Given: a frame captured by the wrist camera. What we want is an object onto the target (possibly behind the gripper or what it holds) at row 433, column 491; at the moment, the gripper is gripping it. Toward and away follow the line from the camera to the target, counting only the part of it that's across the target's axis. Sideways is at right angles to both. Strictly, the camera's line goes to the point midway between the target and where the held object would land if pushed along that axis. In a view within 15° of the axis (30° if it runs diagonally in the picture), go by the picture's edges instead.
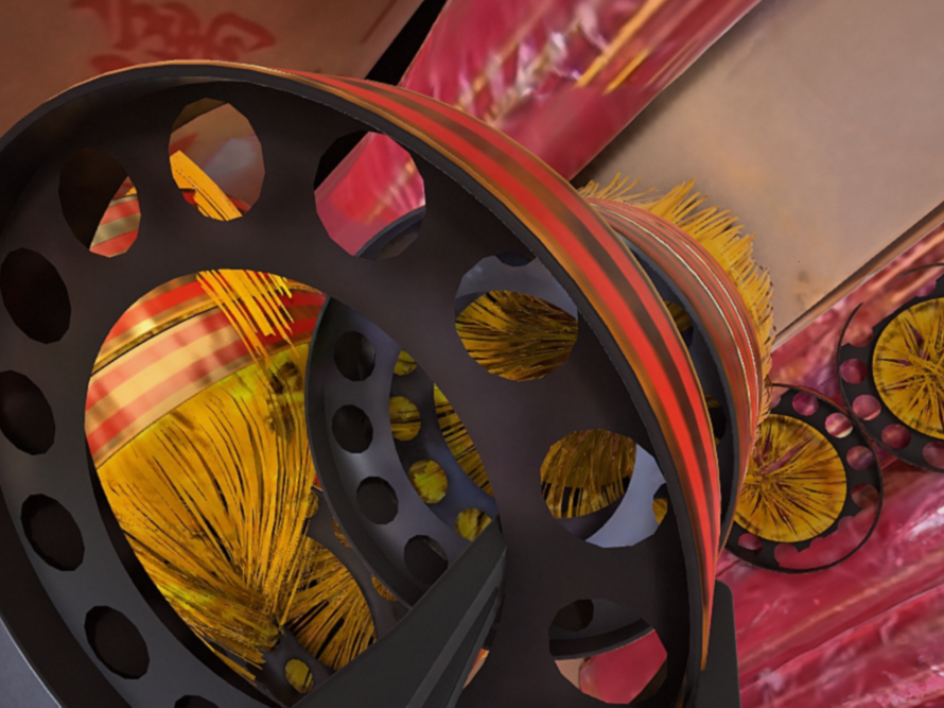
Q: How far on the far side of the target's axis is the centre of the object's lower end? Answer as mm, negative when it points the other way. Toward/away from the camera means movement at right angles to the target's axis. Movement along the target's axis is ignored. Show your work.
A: Leading end at (340, 462), target at (491, 433)
Gap along the axis ≈ 81.5 mm
Pushed straight on, it lands at (496, 379)
Its miss has a component of 31.9 px to the near side
Scale that way ≈ 2.52 px/mm
Offset = 31.9 / 2.52 = 12.7 mm
=> -12.7
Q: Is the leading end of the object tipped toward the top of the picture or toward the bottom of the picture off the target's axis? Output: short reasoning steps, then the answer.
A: Leading end at (340, 462)
30 mm back along its center line: (243, 538)
If it were straight, that would be at (233, 518)
The difference has a component of 21.8 px toward the bottom of the picture
At about 5.44 px/mm, that's 21.8 / 5.44 = 4.0 mm
Its tail end leans asin(4.0 / 30) = 8° that way, so its leading end points toward the top of the picture
=> up
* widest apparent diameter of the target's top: 485 px
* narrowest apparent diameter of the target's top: 415 px
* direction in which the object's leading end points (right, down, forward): [0.33, -0.24, 0.91]
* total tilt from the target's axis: 8°
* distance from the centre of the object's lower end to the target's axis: 19.5 mm
